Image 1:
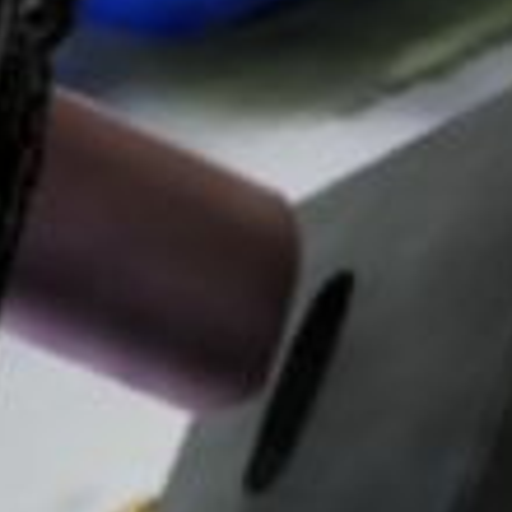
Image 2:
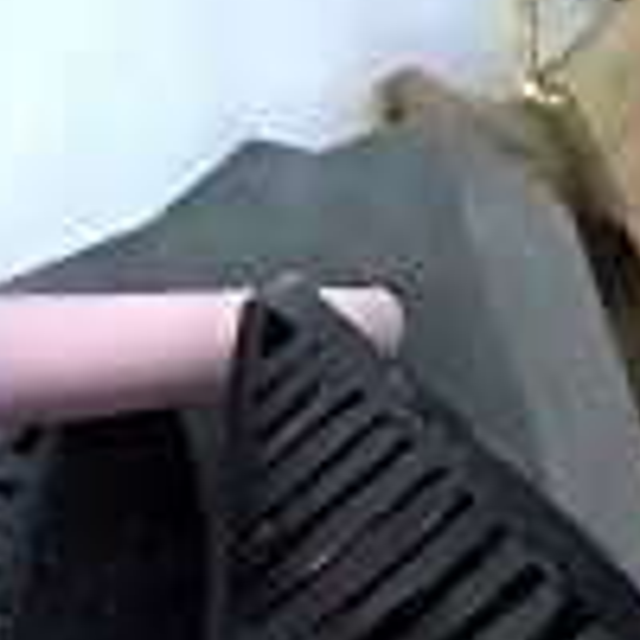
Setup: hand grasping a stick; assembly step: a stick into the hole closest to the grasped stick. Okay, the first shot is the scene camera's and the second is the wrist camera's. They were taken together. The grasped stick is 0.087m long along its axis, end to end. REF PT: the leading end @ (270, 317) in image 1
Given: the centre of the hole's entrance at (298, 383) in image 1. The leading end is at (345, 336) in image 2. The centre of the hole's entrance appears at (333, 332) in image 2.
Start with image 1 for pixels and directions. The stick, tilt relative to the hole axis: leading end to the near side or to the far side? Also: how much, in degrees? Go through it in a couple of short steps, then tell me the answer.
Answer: If it were straight, the stick would be seen about 73° from end-on
It's seen about 64° from end-on
Its tail end leans 73 - 64 = 9° to the near side, so its leading end points to the far side
So: Far side, 9°
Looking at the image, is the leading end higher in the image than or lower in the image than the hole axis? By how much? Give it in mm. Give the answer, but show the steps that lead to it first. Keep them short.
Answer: Leading end at (270, 317), hole at (298, 383)
Gap along the axis ≈ 3.1 mm
Pushed straight in, it lands at (323, 344)
Its miss has a component of 45.9 px toward the top of the picture
Scale that way ≈ 20.19 px/mm
Offset = 45.9 / 20.19 = 2.3 mm
So: Higher, 2.3 mm
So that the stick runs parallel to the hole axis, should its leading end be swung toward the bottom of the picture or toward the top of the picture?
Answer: Down
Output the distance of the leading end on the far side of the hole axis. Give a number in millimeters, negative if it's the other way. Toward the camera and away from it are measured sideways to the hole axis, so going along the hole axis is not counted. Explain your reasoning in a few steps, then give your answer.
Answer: Image 1: leading end at (270, 317), hole at (298, 383)
Image 2: leading end at (345, 336), hole at (333, 332)
Let g be the gap along the axis, d the offset away from image 1's camera, and s the offset downward in image 1
s ≈ -2.3 mm
In image 1 it looks 2.7 mm out along the axis: 0.95 g + 0.3 d = 2.7
In image 2 it looks 0.1 mm across the axis (down is positive): -0.96 d + 0.26 s = 0.1
Solving: g = 3.1 mm, d = -0.7 mm
So: -0.7
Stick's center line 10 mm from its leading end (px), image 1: (99, 240)
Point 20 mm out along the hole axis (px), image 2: (226, 298)
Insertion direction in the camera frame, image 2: [0.38, 0.30, 0.88]
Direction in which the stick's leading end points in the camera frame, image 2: [0.43, 0.14, 0.89]
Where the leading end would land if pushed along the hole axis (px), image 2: (359, 341)
